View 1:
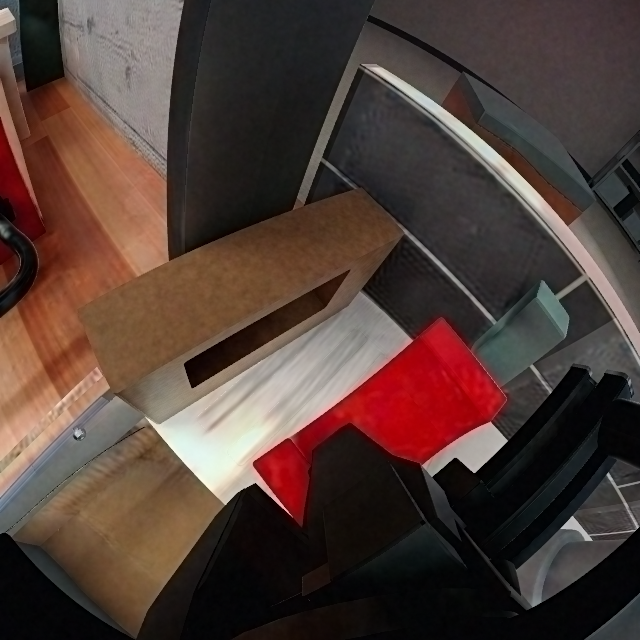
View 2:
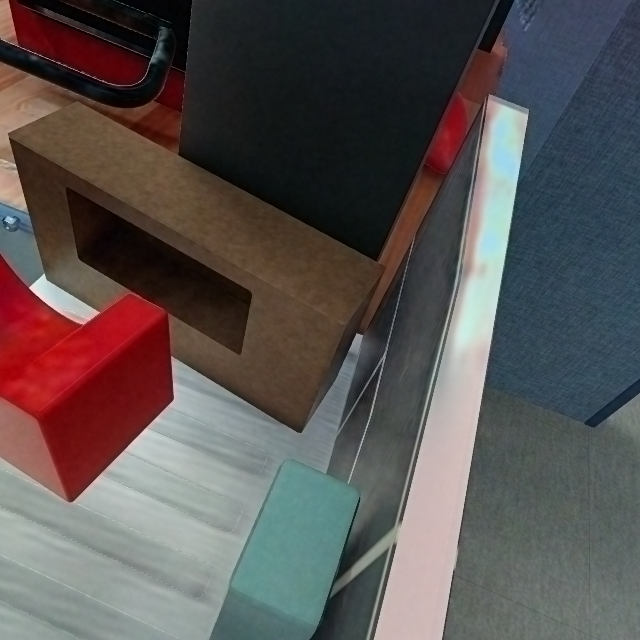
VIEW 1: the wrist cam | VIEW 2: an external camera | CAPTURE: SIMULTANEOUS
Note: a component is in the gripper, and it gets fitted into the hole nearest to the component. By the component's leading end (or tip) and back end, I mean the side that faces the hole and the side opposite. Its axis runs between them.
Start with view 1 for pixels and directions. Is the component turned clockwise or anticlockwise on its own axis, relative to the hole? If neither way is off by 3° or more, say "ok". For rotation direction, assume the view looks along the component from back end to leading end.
Anticlockwise
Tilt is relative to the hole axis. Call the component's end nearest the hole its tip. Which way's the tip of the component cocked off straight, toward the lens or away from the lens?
Away
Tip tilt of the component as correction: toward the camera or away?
As correction, the tip should be tilted 4° toward the camera.
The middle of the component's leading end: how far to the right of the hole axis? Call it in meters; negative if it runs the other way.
0.007
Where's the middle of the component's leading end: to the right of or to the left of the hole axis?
Right
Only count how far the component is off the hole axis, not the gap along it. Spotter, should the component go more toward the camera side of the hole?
No
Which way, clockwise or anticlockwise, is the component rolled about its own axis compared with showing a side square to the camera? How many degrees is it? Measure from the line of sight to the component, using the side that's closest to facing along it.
18° clockwise
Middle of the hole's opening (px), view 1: (269, 329)
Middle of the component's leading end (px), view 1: (347, 394)
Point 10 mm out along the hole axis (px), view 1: (287, 353)
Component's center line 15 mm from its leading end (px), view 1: (381, 437)
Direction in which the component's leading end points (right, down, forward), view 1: [-0.61, -0.75, 0.25]
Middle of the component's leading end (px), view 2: (64, 300)
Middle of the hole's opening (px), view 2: (156, 274)
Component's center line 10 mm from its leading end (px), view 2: (26, 326)
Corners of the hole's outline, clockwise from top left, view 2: (64, 185), (252, 292), (240, 356), (78, 259)
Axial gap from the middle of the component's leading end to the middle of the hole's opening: 0.031 m
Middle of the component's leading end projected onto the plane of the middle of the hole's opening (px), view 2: (155, 230)
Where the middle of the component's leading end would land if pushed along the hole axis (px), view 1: (279, 305)
